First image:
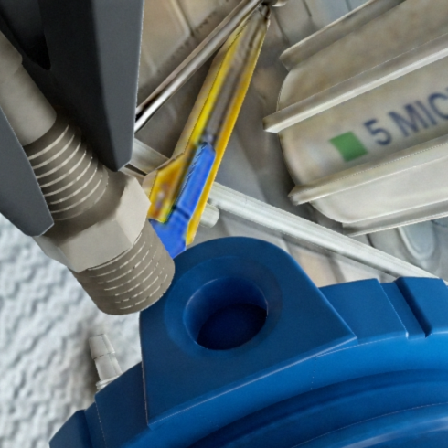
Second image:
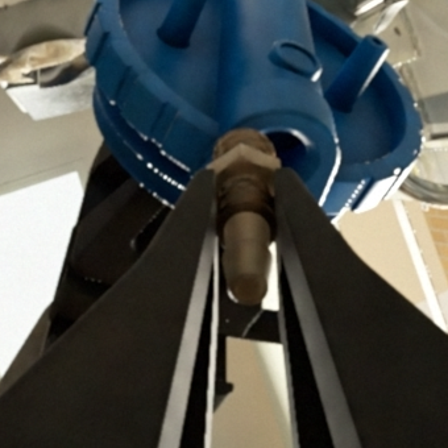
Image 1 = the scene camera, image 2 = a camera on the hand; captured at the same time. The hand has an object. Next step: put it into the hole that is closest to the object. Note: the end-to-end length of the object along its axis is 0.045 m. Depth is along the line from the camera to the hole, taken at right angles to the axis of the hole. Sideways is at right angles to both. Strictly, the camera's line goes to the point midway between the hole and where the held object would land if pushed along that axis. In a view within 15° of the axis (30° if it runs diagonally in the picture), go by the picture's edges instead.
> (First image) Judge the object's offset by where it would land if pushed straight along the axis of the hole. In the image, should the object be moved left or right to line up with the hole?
Right
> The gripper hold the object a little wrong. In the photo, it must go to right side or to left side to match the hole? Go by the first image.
Right side
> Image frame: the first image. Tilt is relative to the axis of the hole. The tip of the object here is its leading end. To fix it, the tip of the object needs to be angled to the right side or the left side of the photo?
It needs to be angled to the left side.
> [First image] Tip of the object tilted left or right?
Right
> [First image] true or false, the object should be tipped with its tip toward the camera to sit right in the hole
false
